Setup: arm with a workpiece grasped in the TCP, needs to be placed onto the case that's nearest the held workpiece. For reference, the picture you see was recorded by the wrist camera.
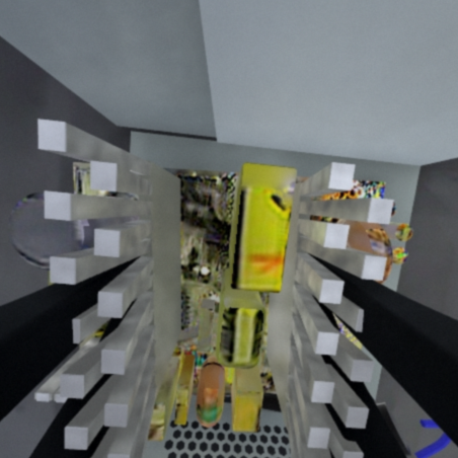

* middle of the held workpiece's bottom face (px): [226, 290]
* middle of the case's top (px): [263, 288]
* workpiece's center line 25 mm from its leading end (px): [225, 319]
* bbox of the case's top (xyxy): [116, 130, 422, 419]
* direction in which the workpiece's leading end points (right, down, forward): [-0.02, -0.12, 0.99]
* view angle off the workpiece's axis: 23°
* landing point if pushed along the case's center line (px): [226, 286]
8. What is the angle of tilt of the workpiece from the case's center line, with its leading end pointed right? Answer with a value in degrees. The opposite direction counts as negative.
+1
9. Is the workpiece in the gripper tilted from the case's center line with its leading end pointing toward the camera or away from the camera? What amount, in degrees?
toward, 1°
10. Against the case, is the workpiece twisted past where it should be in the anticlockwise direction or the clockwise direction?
anticlockwise
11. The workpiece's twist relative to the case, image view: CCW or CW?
CCW
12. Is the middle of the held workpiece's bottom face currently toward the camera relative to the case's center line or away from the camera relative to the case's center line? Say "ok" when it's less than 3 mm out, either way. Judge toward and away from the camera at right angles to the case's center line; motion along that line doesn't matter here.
toward
